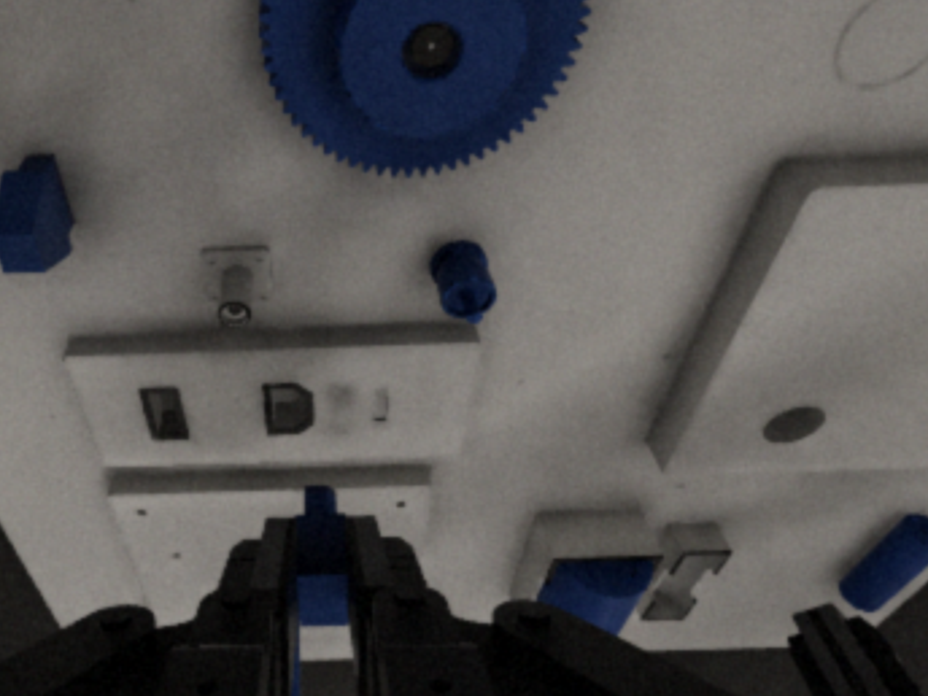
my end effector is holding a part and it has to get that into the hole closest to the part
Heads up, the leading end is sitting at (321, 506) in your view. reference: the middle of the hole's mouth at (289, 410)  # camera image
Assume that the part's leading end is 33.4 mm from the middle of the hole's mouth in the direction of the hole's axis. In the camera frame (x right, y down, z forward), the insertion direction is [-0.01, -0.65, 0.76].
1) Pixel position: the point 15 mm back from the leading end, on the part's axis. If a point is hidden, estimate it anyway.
(322, 557)
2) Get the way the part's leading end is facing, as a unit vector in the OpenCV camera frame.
[0.01, -0.59, 0.81]
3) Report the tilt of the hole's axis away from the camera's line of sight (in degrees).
48.8
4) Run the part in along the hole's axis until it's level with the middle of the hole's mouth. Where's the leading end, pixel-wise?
(316, 409)
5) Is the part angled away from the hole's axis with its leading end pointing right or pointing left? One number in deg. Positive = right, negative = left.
0.9
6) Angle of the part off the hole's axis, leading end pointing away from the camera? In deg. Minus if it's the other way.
4.3
